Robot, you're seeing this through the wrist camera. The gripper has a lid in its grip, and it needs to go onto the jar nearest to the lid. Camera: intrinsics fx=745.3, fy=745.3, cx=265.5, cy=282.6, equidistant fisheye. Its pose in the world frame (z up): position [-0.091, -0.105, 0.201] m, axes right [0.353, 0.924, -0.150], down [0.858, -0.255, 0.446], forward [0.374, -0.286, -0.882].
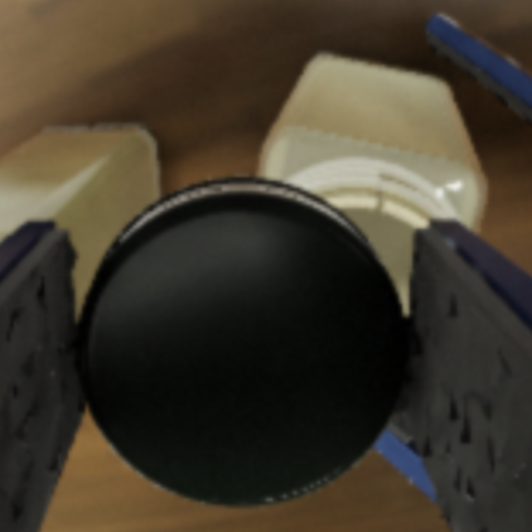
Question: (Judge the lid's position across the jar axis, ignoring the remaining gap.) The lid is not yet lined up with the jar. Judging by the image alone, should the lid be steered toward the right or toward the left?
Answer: Toward the right
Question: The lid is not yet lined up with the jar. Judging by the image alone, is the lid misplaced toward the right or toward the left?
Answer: Toward the left
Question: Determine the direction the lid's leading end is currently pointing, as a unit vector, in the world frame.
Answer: [0.15, -0.26, -0.95]
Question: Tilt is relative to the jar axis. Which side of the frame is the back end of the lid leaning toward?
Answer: Right
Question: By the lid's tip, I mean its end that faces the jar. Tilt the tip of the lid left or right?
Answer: Right
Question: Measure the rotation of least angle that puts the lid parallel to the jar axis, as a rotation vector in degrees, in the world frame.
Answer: [15, 9, 0]
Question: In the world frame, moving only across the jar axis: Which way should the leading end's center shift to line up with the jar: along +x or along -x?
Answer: +x
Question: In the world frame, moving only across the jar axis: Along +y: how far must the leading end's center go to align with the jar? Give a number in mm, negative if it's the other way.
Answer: 12
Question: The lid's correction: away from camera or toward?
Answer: Away from the camera.
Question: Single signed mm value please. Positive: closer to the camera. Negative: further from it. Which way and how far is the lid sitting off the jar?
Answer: 1
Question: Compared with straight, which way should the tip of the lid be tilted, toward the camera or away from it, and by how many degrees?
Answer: Toward the camera, 15°
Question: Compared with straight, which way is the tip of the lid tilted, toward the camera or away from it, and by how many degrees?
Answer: Away from the camera, 15°
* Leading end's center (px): (241, 332)
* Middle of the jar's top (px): (353, 303)
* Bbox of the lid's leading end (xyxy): [87, 177, 394, 469]
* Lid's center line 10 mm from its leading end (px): (242, 356)
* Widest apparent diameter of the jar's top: 230 px
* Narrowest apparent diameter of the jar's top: 203 px
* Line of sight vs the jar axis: 28°
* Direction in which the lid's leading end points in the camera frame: [-0.05, -0.23, 0.97]
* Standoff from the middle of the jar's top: 17 mm
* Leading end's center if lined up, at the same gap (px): (346, 365)
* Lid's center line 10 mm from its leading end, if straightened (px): (226, 373)
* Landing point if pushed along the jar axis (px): (261, 275)
